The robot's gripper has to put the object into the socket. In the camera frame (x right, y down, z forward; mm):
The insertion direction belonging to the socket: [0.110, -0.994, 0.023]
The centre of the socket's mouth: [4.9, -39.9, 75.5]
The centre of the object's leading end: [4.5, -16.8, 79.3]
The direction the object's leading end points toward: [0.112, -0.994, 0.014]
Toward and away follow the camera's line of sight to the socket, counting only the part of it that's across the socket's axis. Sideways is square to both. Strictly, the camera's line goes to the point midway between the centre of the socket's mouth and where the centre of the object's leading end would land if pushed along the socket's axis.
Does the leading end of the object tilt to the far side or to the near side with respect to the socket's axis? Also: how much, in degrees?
Near side, 1 degree

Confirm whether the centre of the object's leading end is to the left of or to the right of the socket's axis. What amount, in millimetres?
Right, 2.1 mm

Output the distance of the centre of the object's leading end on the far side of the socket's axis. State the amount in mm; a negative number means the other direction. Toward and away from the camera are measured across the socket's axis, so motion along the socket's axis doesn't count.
4.4
